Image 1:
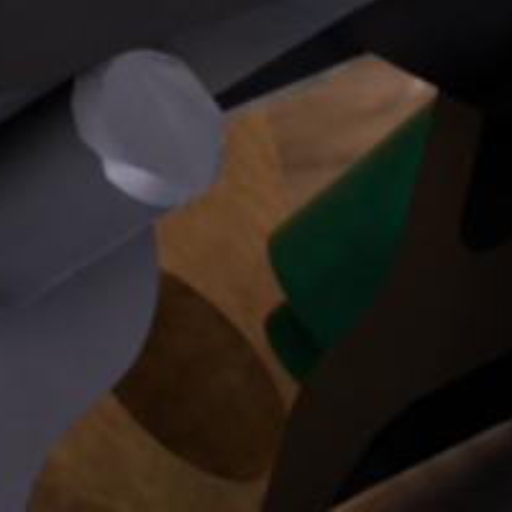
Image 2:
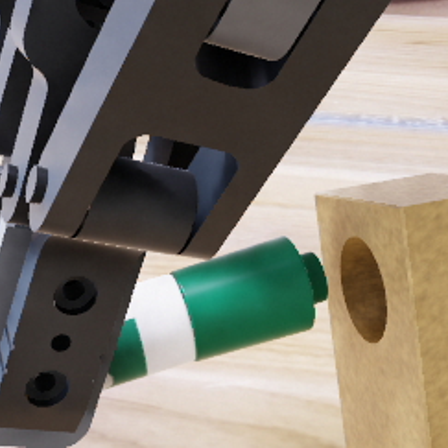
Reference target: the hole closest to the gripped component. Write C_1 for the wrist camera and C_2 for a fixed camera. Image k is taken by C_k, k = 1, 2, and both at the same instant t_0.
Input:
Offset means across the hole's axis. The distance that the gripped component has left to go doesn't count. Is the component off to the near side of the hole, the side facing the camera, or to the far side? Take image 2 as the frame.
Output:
far
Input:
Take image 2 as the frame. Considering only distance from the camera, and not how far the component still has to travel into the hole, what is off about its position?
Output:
It is too far from the camera
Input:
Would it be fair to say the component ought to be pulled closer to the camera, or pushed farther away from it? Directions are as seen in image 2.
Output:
pulled
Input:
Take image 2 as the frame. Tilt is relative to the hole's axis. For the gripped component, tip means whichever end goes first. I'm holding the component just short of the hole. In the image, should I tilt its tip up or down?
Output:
Down
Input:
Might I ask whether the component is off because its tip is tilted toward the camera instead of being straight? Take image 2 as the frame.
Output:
Yes
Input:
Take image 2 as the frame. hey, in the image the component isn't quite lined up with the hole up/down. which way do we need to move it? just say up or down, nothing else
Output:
down
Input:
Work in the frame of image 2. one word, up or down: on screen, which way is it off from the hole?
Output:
up
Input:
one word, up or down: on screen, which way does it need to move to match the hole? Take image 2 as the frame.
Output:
down
